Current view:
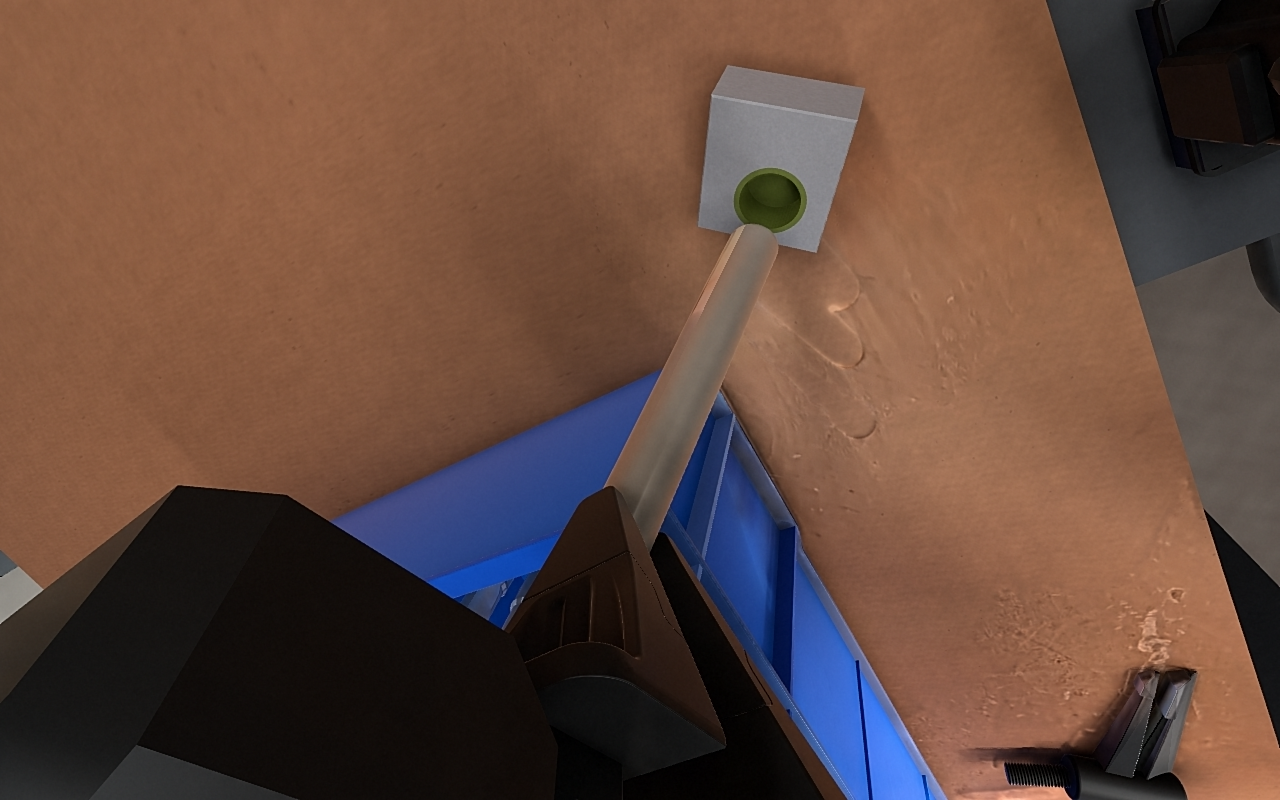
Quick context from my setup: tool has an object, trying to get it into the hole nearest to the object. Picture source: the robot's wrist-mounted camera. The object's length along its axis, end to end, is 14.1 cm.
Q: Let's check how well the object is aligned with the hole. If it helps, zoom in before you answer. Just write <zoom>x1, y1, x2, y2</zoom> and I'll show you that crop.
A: <zoom>620, 90, 880, 350</zoom>
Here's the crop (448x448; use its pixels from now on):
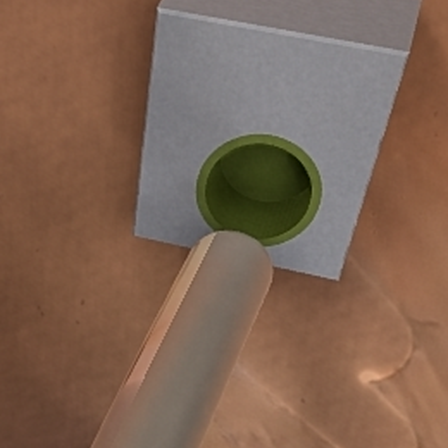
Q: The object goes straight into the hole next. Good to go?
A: Not yet. Swing the object's rear end 4° right and 5° toward the camera, pivoting on its leading end. Then slide it straight in.
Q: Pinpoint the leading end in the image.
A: (232, 262)
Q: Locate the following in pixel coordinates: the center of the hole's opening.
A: (257, 193)
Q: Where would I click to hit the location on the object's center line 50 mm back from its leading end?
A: (152, 434)
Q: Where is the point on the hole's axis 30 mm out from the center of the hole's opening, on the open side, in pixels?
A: (228, 274)
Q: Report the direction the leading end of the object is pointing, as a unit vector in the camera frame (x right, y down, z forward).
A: [0.39, -0.77, 0.50]
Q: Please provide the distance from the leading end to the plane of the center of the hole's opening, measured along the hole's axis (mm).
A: 23.4 mm
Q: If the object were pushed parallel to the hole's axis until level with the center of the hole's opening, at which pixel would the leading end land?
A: (254, 199)
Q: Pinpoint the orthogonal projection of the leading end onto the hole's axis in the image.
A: (235, 255)
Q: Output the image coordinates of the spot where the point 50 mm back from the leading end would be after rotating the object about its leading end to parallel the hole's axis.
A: (174, 426)
